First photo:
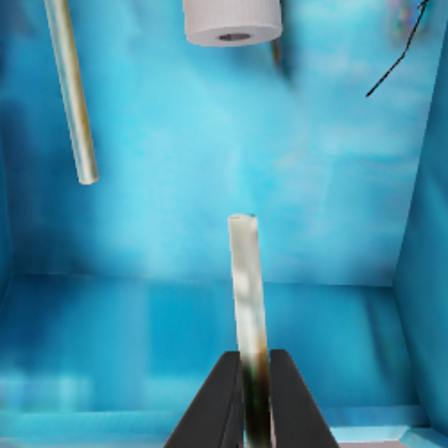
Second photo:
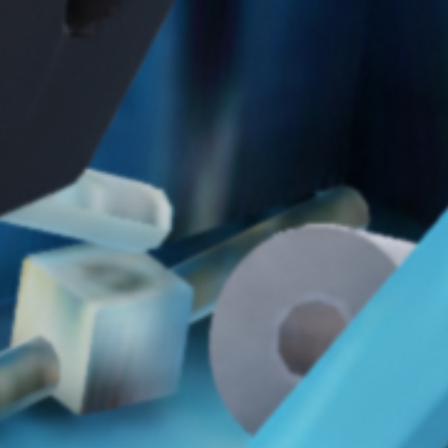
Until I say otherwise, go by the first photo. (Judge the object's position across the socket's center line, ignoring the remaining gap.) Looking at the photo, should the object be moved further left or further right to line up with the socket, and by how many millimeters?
Further right, 2 mm
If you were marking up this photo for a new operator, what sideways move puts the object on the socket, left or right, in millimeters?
Right, 2 mm
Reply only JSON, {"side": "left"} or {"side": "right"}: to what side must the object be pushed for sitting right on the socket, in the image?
{"side": "right"}
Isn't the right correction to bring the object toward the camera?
No
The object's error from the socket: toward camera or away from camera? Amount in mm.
Toward camera, 6 mm.
